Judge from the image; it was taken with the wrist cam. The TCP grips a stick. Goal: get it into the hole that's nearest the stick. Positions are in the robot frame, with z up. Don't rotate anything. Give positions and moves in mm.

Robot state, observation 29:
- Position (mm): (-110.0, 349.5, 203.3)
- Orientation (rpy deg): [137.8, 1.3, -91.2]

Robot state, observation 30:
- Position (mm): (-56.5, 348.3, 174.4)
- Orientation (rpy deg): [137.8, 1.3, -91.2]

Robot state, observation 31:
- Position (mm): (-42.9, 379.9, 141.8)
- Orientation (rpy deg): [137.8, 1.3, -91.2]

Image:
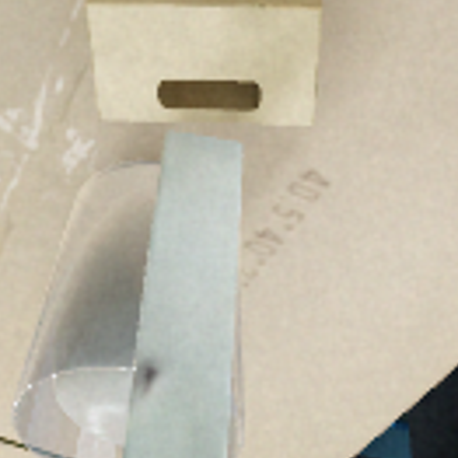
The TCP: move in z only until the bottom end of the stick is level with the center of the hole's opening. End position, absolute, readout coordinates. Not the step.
(-42.9, 379.9, 140.3)
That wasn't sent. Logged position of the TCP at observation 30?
(-56.5, 348.3, 174.4)
